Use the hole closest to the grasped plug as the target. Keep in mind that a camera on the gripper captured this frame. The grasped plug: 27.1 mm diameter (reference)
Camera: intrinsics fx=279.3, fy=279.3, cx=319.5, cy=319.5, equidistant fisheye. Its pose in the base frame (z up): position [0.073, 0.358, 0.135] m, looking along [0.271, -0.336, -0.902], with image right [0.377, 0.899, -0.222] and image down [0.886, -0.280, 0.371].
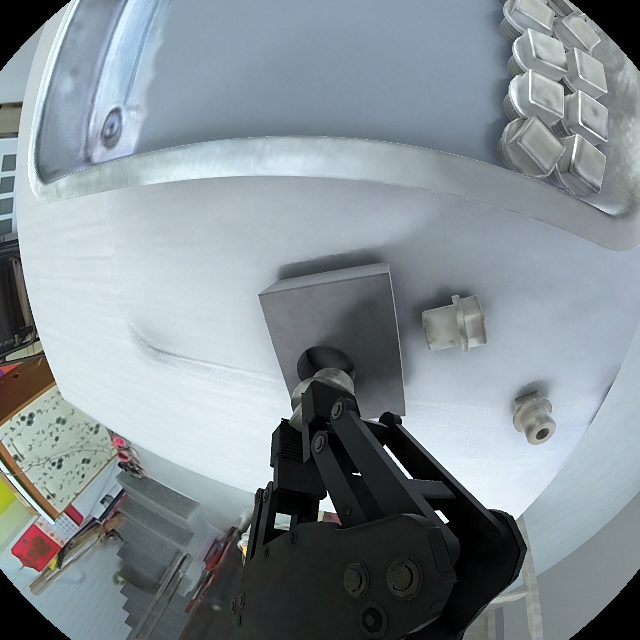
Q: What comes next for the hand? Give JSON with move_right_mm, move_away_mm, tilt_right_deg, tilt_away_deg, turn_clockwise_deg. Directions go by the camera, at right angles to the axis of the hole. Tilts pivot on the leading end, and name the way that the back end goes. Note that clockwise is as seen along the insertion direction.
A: {"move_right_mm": -5.5, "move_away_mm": -0.7, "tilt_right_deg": 2, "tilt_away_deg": 4, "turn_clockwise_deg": 0}
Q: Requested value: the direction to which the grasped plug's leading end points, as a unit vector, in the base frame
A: [0.08, -0.01, -1.00]
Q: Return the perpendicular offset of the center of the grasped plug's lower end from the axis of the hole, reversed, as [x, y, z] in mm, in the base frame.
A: [-3.9, -3.9, 0.0]
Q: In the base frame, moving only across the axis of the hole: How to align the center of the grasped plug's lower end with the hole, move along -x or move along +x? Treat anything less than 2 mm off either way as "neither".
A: -x
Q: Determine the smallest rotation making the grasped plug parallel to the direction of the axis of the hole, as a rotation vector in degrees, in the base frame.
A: [1, 5, 0]
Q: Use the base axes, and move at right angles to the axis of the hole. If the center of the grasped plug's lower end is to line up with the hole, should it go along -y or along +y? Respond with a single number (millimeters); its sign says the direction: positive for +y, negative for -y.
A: -3.9
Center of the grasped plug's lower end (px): [332, 385]
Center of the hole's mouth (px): [325, 371]
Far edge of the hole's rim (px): [317, 393]
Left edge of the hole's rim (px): [297, 361]
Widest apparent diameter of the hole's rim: 59 px
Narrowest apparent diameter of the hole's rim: 49 px
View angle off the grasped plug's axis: 33°
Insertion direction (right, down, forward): [0.22, -0.37, 0.90]
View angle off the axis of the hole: 35°
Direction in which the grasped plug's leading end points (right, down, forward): [0.24, -0.30, 0.92]
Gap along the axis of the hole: 7.5 mm
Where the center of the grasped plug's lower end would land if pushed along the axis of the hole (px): [335, 376]
